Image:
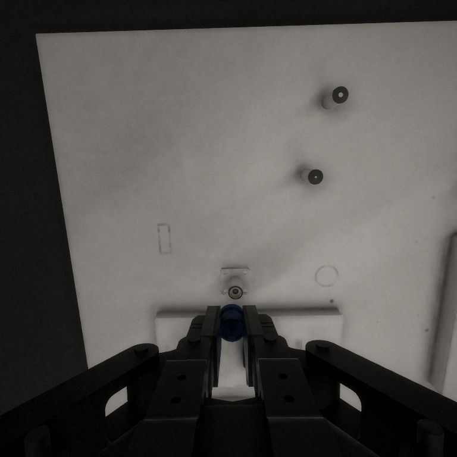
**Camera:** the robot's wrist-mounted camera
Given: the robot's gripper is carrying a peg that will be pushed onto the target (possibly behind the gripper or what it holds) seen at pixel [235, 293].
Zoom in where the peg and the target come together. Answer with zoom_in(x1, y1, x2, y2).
zoom_in(200, 250, 300, 350)
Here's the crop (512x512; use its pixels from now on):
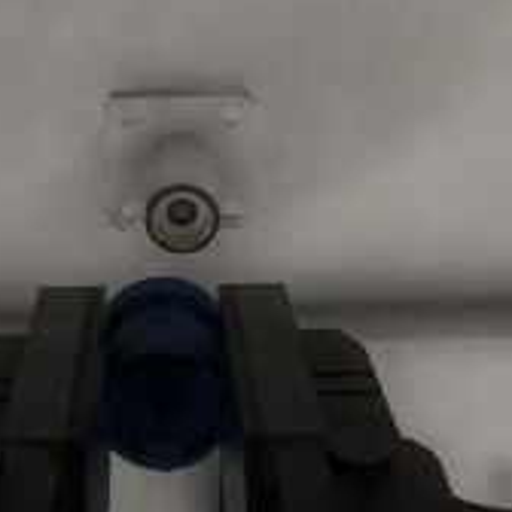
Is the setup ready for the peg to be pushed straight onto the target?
No. Shift the peg 2.4 mm right and 9.8 mm closer to the camera. Then guide it straight on.
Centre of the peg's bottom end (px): (162, 334)
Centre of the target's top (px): (182, 220)
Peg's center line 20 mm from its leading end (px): (165, 443)
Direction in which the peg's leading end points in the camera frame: [0.00, -0.22, 0.98]
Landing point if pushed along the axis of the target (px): (162, 301)
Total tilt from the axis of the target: 0.7°
